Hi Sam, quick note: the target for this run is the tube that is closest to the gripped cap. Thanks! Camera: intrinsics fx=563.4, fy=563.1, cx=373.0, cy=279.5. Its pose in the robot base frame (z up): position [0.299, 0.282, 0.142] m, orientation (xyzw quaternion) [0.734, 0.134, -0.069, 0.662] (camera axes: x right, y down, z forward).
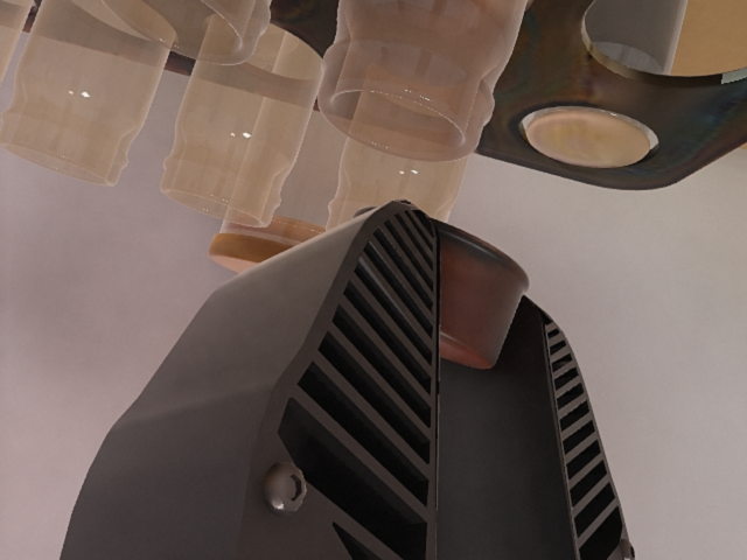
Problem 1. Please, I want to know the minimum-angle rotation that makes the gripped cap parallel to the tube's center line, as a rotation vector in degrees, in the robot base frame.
[3, 7, 0]
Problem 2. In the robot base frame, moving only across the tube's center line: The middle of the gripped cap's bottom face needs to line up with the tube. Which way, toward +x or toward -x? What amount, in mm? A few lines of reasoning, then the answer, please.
Move to the right ≈ -12.2 mm, along [0.99, 0.11, 0.00]
Move away from the viewer ≈ -7.3 mm, along [0.11, -0.99, 0.00]
x: -12.2 × 0.99 + -7.3 × 0.11 = -12.9 mm
=> -x, 12.9 mm
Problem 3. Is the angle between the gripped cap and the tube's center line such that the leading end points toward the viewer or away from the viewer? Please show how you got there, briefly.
If it were straight, the gripped cap would be seen about 79° from end-on
It's seen about 75° from end-on
Its back end leans 79 - 75 = 4° toward the viewer, so its leading end points away from the viewer
=> Away
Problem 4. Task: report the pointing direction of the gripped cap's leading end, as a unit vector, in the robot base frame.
[0.13, -0.05, -0.99]
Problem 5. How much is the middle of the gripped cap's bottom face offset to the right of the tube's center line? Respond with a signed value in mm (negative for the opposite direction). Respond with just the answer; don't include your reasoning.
+12.2
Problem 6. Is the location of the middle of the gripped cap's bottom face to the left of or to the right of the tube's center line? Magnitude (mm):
Right, 12.2 mm
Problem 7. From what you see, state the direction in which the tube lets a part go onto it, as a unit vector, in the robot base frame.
[0.00, 0.00, -1.00]
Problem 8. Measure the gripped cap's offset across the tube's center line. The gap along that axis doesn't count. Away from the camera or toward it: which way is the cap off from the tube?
away
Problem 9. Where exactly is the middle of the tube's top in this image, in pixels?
(395, 129)
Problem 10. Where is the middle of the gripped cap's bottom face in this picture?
(439, 250)
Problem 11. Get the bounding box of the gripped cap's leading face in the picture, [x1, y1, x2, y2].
[353, 204, 530, 290]
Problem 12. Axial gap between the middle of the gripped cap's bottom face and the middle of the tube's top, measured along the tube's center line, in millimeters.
15.1 mm
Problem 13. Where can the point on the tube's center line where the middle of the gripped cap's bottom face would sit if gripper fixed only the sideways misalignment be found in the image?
(368, 220)
